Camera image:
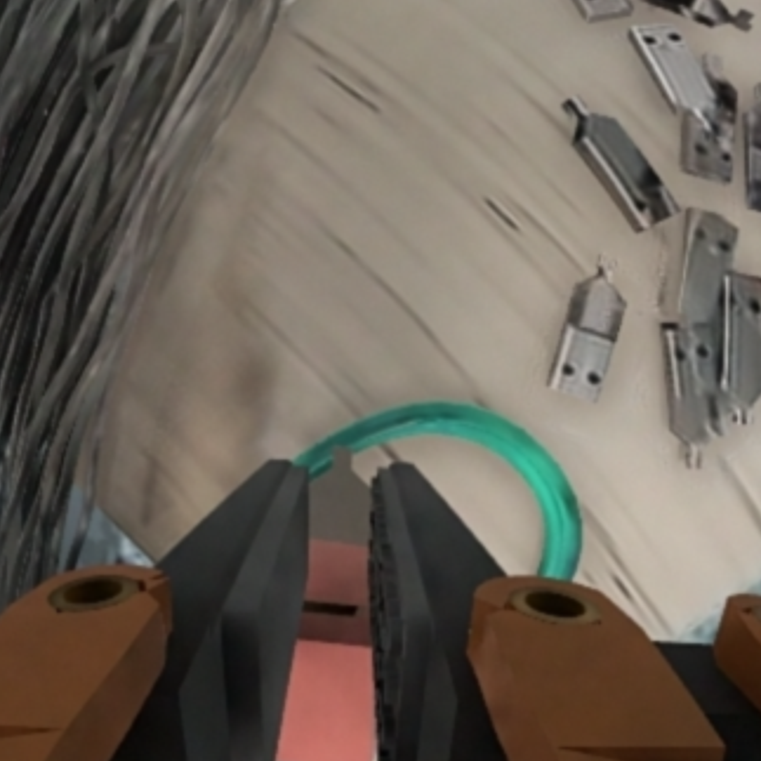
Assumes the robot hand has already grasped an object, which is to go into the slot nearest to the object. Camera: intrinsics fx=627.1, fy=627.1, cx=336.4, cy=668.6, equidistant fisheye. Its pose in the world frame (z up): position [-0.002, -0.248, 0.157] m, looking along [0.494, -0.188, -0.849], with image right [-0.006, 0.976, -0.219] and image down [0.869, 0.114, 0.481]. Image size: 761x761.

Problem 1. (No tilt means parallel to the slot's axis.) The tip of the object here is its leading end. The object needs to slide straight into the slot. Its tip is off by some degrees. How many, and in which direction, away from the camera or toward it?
16 degrees, away from the camera.

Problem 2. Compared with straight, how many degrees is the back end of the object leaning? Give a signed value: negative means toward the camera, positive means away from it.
-16°

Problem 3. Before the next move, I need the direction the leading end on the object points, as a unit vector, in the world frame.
[0.96, -0.07, -0.27]

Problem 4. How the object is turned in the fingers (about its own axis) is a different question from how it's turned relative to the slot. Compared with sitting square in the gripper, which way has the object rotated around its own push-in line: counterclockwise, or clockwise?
It has rotated clockwise, by 11 degrees.

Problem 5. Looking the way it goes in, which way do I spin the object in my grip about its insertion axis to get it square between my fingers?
Counterclockwise

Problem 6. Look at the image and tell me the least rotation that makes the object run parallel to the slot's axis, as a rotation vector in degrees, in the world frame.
[0, -15, 4]

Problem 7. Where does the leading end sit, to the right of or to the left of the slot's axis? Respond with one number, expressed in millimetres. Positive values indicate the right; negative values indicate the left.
+3.0

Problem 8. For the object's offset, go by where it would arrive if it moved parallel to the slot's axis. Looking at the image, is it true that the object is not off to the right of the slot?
No

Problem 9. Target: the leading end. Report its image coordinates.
(338, 548)

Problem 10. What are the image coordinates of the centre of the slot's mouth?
(321, 607)

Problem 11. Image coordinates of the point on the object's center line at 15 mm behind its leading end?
(339, 473)

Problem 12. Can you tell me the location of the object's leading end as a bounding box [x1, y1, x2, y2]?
[302, 537, 374, 559]

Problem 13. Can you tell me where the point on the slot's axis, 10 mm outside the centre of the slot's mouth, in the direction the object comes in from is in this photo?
(321, 556)

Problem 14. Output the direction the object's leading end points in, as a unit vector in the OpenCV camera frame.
[-0.02, 0.70, 0.71]

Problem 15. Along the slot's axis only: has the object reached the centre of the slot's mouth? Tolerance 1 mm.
no

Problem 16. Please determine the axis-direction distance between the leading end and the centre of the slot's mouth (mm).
11.5 mm

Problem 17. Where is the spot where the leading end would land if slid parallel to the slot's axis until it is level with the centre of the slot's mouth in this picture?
(337, 607)
